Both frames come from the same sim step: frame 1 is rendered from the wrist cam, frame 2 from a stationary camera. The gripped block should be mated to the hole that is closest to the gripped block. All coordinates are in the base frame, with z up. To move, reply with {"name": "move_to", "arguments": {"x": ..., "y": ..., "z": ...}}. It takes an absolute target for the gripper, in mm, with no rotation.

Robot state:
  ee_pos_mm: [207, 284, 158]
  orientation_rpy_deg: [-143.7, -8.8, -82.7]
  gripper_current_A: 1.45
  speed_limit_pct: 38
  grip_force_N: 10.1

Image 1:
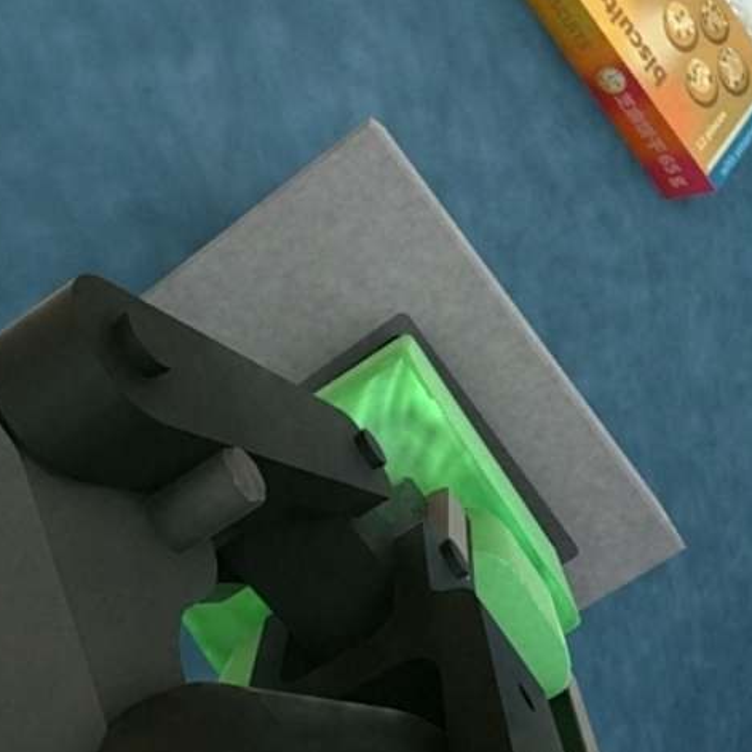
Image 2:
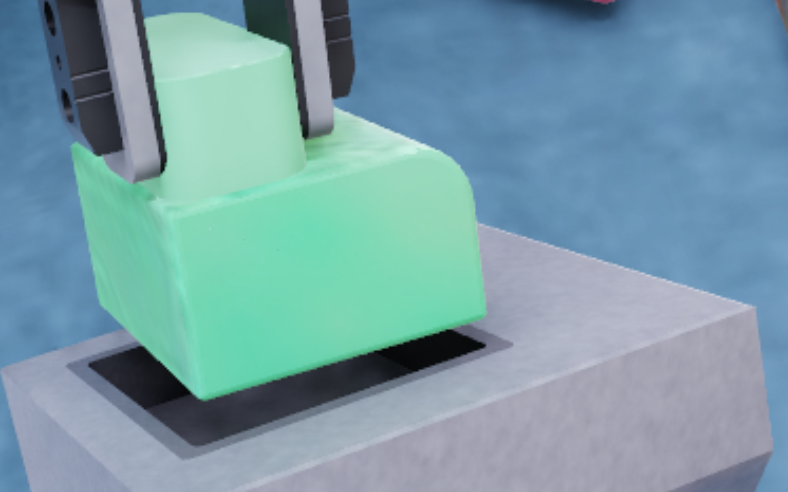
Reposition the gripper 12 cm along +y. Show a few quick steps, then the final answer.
Now at [207, 284, 158]
Move by [0, 120, 0]
x: 207 + 0 = 207
y: 284 + 120 = 404
z: 158 + 0 = 158
=> {"name": "move_to", "arguments": {"x": 207, "y": 404, "z": 158}}
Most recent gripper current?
1.45 A
